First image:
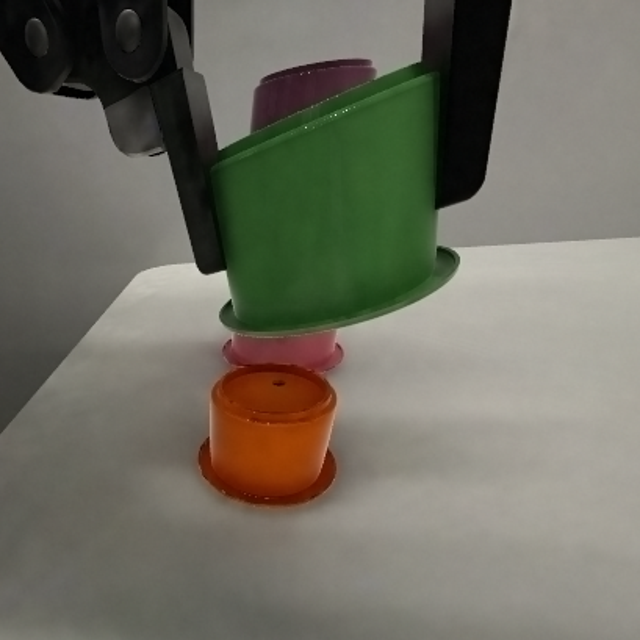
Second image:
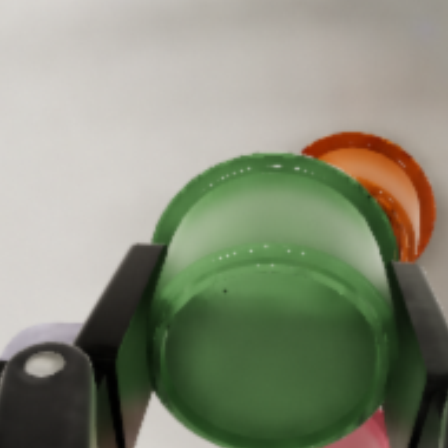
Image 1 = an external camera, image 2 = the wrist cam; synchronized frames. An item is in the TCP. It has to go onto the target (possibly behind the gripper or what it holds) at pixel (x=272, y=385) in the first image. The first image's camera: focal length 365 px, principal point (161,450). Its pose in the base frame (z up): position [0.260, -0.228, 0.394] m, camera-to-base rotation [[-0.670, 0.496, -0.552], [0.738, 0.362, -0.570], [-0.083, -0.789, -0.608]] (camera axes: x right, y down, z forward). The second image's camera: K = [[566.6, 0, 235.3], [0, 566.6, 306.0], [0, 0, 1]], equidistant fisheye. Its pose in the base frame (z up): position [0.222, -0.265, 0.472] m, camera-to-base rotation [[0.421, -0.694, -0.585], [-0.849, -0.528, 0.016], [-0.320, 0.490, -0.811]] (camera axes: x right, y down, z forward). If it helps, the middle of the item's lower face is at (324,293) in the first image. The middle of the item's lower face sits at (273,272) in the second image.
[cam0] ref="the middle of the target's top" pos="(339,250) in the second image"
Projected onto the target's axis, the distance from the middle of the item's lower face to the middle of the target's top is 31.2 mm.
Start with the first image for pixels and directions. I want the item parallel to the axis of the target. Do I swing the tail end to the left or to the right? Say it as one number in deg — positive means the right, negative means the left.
14
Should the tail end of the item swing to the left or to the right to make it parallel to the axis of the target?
right
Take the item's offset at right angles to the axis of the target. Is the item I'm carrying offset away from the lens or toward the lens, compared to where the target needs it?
It's offset toward the lens.
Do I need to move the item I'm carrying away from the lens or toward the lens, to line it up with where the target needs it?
I need to move it away from the lens.
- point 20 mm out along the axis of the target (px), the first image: (279,325)
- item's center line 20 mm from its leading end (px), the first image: (317,205)
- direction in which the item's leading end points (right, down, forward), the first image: [0.32, 0.78, 0.54]
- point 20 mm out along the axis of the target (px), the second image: (326,284)
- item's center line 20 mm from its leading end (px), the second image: (272,319)
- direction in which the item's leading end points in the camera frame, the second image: [0.08, -0.50, 0.86]
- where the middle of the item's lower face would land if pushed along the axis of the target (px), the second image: (304,220)
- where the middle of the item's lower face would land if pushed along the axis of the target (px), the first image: (305,397)
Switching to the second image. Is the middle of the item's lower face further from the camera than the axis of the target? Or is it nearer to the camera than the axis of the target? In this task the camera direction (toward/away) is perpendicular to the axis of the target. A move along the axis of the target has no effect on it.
nearer
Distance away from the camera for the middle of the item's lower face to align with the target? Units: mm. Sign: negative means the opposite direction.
3
